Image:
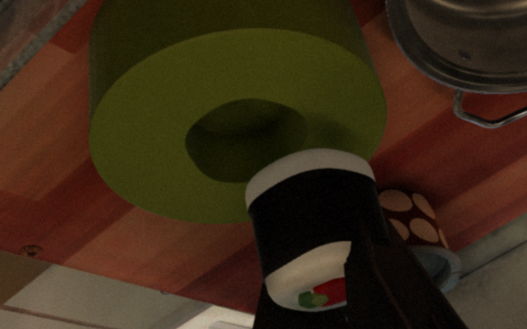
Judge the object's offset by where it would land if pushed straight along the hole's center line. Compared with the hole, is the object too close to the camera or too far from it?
Too close

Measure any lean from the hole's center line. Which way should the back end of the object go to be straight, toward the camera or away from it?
Toward the camera, by 5°.

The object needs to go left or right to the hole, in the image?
Left
